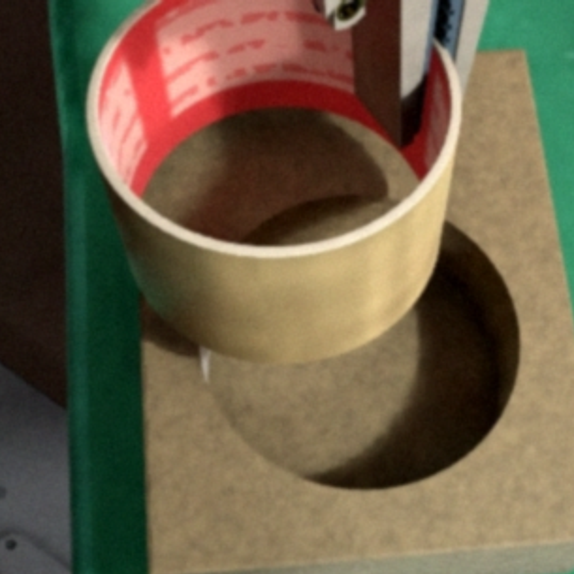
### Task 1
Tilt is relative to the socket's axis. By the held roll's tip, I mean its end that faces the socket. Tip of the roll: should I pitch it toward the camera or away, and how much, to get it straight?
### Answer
Away, 4°
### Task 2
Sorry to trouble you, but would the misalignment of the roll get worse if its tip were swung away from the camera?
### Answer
No
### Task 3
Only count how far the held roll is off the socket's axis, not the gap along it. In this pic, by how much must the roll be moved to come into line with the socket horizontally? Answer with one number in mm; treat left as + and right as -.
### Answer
-22.1 mm
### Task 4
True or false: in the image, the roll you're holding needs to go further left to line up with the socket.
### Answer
False
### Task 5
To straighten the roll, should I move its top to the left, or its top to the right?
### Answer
Top to the right
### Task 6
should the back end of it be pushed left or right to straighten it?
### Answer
right
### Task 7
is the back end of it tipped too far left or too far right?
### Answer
left
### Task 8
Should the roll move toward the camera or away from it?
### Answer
toward
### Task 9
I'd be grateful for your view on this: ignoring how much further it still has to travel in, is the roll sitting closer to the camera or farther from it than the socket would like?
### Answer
farther
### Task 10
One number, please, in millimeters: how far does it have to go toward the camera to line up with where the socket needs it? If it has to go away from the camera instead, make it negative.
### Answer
+24.5 mm
